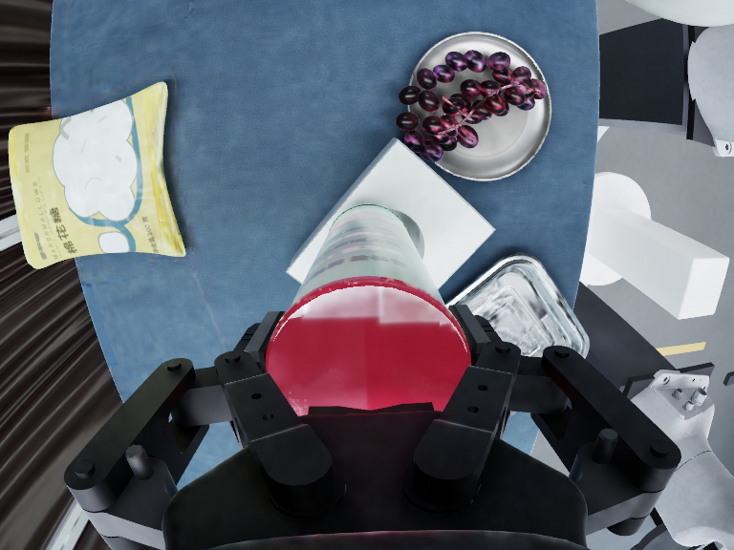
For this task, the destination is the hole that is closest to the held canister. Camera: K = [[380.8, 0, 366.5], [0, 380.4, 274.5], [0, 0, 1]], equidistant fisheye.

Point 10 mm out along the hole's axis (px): (384, 252)
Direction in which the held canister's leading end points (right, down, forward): [0.00, -0.30, 0.96]
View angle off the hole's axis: 19°
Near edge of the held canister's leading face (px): (364, 203)
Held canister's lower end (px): (368, 244)
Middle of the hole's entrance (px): (383, 248)
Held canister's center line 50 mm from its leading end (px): (368, 260)

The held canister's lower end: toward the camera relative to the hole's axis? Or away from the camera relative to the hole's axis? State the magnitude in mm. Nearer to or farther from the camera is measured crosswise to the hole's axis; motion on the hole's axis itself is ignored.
Toward, 5.9 mm

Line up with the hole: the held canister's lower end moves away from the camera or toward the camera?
Away
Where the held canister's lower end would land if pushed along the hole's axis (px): (368, 243)
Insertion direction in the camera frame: [0.00, -0.38, 0.93]
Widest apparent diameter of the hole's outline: 83 px
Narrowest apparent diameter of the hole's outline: 78 px

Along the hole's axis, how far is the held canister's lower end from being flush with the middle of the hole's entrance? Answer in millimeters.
Unclear at this size: about 0 to 32 mm. A closer look would help.

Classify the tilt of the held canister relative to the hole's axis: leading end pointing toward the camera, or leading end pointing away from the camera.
Away

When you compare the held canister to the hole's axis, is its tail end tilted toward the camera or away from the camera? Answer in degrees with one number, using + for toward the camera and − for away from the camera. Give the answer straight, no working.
5
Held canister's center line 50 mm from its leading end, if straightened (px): (368, 266)
